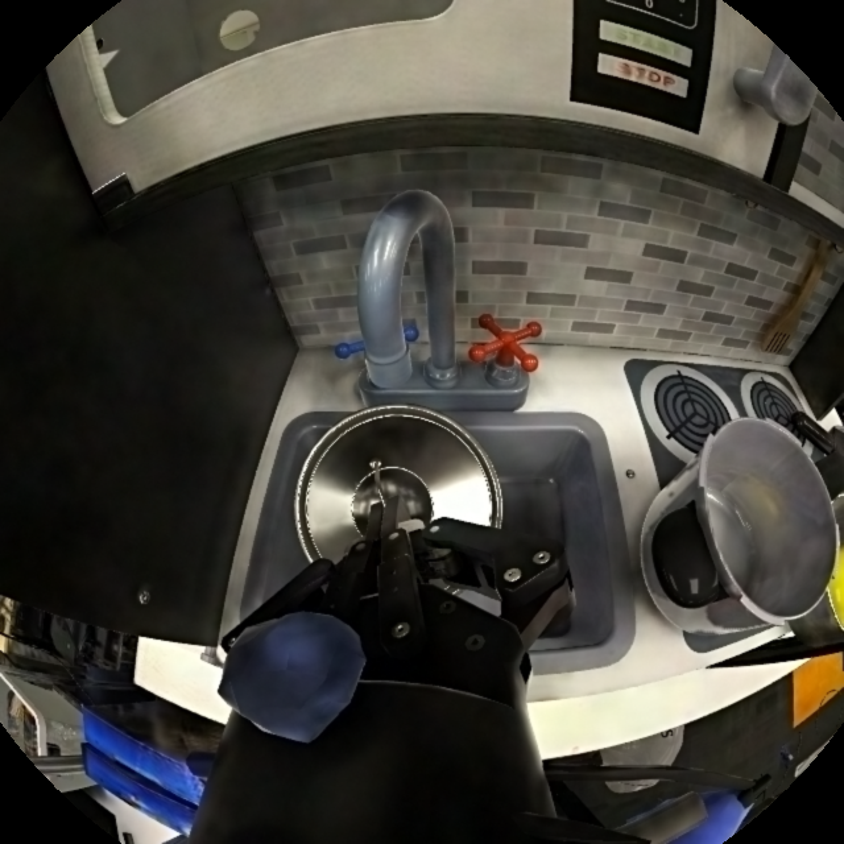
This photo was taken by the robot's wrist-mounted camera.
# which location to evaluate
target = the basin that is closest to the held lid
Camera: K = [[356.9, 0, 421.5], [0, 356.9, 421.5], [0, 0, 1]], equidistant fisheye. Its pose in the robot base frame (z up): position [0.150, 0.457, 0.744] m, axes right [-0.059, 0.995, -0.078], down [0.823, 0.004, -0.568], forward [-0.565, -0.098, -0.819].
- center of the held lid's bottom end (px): [395, 508]
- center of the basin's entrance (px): [437, 529]
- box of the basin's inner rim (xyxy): [255, 425, 616, 642]
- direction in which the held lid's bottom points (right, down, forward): [0.13, 0.23, 0.97]
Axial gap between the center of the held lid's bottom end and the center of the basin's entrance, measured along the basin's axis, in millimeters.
Can't tell exactly at this size: about 19 to 43 mm. A closer look would help.
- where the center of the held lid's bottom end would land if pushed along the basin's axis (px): [402, 525]
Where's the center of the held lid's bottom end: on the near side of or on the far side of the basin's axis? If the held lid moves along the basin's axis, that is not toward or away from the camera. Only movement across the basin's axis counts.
far side
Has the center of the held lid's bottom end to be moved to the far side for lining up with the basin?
no
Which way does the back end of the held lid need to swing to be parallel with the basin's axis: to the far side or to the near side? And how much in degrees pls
20.0° to the far side
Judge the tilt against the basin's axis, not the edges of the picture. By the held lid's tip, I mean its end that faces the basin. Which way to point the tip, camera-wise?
Toward the camera.
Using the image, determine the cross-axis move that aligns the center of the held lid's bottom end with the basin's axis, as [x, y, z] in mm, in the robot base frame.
[1.8, 22.9, 0.0]
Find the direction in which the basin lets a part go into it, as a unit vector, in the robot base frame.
[0.00, 0.00, -1.00]
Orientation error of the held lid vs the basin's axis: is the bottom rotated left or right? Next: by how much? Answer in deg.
8.4° right
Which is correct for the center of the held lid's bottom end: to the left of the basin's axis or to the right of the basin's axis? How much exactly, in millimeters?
21.2 mm left
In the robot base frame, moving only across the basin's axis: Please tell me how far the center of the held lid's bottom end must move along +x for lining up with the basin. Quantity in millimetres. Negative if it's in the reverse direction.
1.8
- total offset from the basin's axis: 23.0 mm
